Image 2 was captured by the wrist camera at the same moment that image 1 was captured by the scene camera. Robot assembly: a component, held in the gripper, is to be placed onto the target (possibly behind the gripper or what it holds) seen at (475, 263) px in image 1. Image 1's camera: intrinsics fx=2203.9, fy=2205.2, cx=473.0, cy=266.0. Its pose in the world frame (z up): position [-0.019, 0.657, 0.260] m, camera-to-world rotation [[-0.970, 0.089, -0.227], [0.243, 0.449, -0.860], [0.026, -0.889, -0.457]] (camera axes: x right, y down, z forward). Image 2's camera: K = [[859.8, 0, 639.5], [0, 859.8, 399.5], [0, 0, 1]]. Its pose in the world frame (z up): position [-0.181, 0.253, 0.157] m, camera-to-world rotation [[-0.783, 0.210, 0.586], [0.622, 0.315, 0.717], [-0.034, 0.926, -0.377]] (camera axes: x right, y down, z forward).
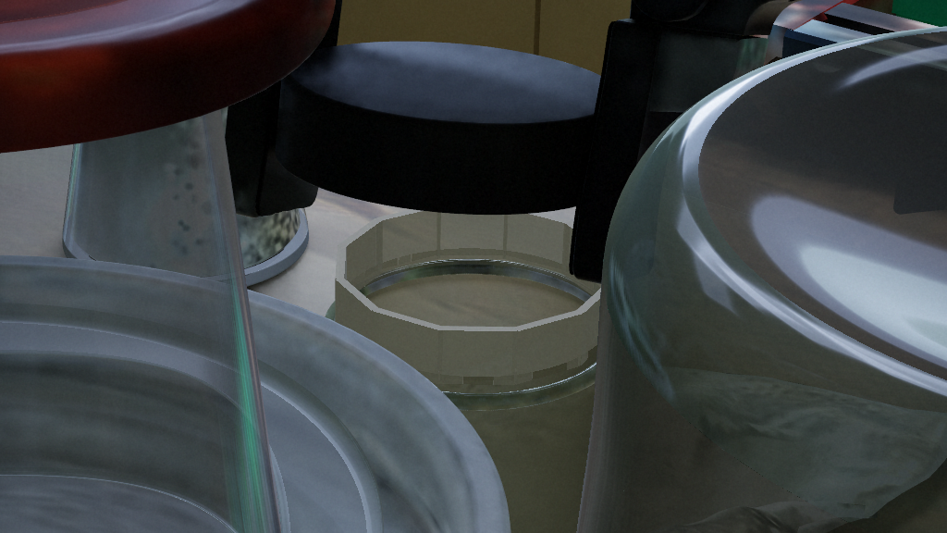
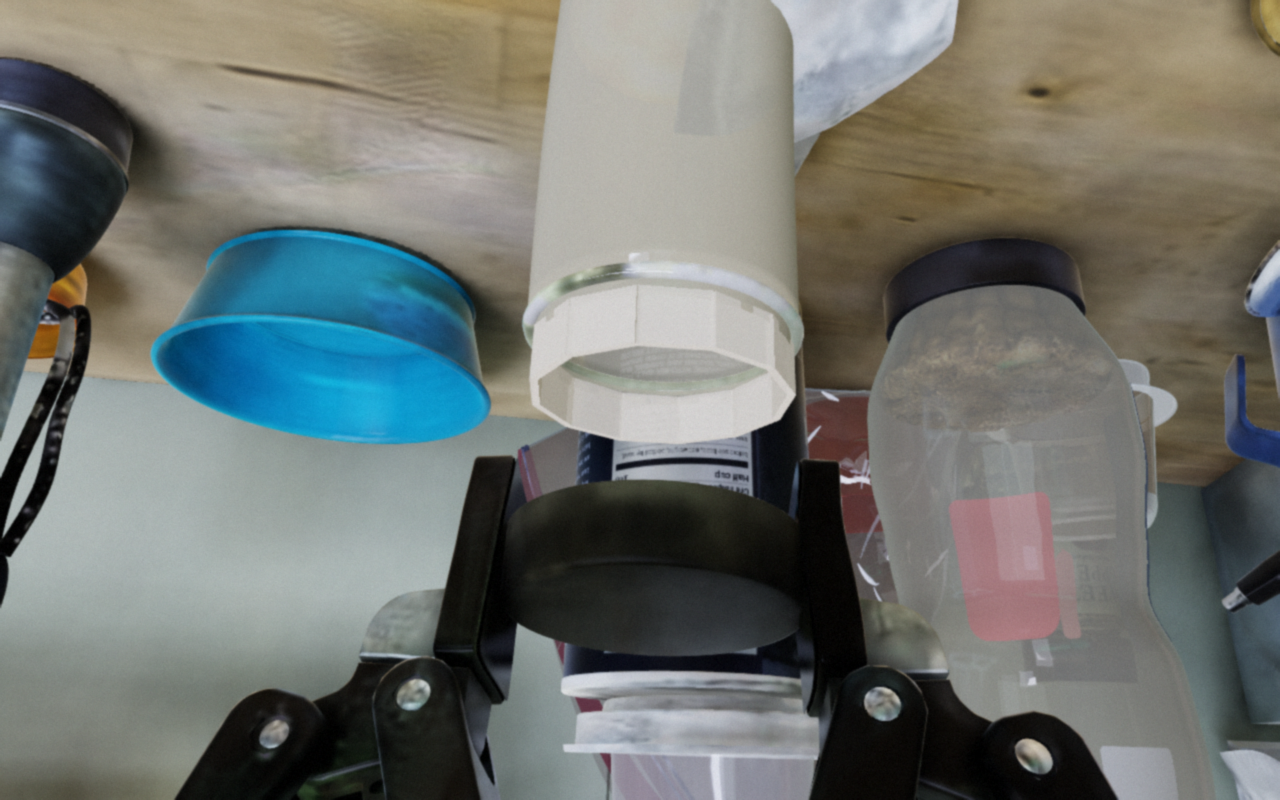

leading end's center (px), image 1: [446, 165]
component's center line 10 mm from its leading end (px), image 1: [452, 100]
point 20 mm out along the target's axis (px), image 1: [478, 147]
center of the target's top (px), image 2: [660, 400]
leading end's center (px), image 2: [655, 541]
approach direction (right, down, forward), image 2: [0.03, -0.93, 0.38]
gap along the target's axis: 21.5 mm
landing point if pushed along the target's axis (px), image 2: [658, 423]
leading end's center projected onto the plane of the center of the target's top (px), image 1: [443, 294]
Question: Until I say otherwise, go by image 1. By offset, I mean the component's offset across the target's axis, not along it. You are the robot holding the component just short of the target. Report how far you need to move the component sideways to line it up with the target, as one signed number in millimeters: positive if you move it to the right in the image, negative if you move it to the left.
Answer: +4.8 mm
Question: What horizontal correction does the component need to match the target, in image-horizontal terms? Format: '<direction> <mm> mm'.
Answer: right 4.8 mm
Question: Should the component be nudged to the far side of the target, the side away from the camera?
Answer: Yes
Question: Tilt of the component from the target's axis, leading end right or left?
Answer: left
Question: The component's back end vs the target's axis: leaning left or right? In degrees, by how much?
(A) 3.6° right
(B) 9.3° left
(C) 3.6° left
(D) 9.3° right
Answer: A
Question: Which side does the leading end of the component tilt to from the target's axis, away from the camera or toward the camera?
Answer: toward
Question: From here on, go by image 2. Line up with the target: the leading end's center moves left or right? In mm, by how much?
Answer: right, 0.3 mm
